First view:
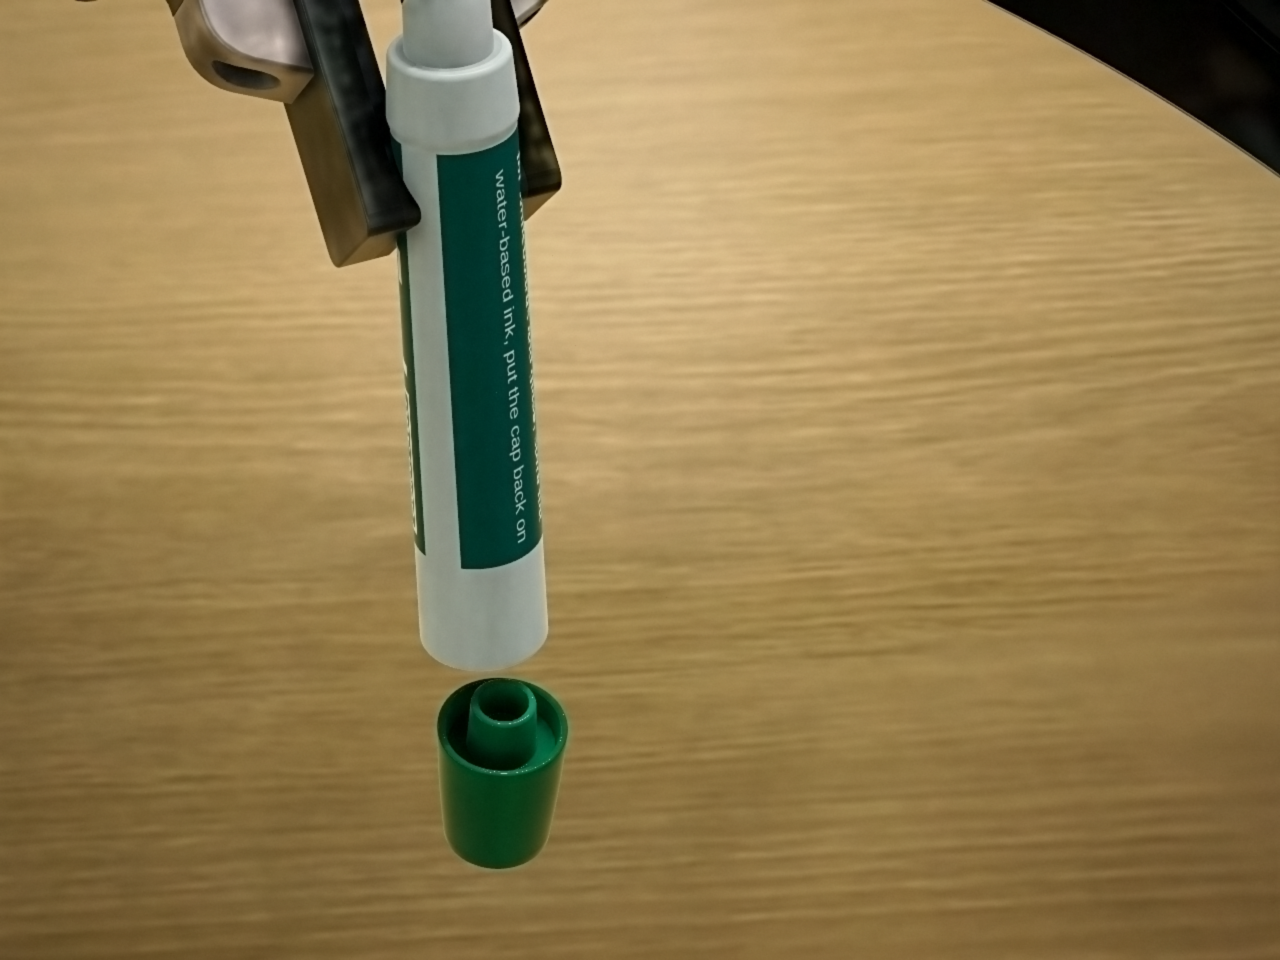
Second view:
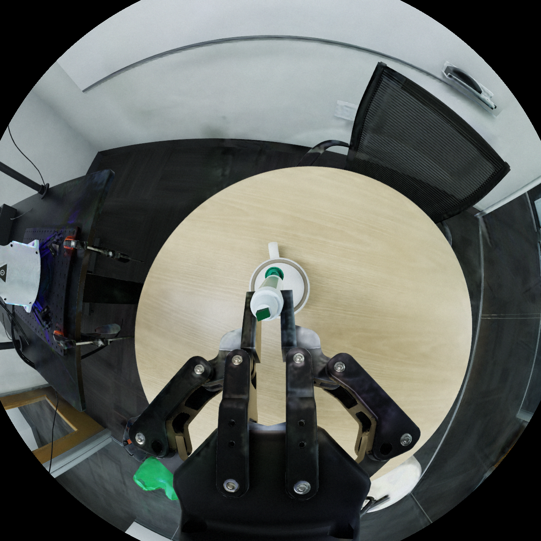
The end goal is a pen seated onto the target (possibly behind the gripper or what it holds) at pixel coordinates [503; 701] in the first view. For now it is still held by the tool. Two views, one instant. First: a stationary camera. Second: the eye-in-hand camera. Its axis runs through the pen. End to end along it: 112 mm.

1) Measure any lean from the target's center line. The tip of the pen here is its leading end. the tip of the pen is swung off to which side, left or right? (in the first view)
right
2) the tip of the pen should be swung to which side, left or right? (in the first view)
left
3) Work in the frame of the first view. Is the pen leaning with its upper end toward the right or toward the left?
Its upper end is leaning toward the left.
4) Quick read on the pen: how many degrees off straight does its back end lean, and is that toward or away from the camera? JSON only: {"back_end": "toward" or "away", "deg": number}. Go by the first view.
{"back_end": "away", "deg": 11}
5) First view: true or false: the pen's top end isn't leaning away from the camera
false
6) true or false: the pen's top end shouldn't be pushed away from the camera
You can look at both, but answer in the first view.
true
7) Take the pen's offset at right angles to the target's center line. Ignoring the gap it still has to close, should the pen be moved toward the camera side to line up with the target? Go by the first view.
Yes
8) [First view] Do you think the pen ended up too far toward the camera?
No
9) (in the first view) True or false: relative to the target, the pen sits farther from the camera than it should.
True
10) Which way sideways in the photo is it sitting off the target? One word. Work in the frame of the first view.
left
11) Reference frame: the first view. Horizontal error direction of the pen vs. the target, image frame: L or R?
L
